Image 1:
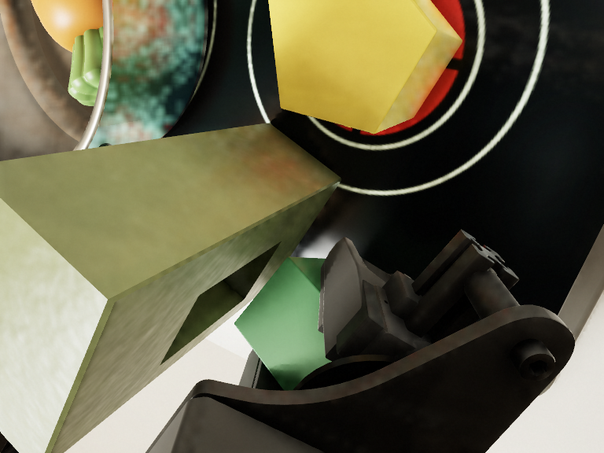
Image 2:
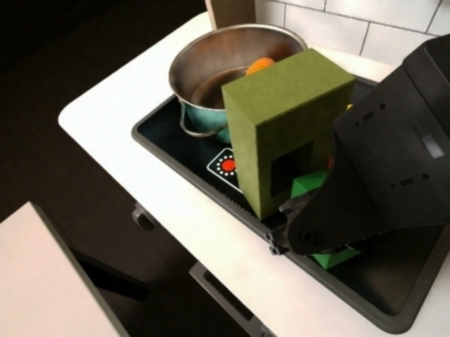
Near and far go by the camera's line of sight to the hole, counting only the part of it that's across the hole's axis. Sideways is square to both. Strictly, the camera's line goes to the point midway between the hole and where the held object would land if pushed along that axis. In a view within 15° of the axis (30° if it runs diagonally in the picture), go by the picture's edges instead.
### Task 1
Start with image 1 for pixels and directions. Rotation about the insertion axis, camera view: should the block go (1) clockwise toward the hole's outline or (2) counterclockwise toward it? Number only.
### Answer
2
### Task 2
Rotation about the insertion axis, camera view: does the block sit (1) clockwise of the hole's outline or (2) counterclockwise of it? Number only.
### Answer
1
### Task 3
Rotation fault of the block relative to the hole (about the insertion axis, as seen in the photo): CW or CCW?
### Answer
CW
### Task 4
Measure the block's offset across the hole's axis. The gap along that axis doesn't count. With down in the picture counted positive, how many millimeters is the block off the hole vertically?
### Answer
-15.4 mm
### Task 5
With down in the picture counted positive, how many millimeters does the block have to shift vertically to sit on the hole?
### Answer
15.4 mm
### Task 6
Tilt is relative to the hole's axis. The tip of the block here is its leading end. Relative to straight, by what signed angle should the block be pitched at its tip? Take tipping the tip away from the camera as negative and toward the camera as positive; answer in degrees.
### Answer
+13°
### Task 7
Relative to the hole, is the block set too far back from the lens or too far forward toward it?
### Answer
Too far back from the lens, 11.1 mm.
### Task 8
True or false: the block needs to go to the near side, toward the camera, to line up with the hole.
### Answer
True
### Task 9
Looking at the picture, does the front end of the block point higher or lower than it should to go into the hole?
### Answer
higher
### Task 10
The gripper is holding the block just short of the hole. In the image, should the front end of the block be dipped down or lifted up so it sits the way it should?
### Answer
down
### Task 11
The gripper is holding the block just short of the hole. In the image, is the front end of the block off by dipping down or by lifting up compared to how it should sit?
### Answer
up
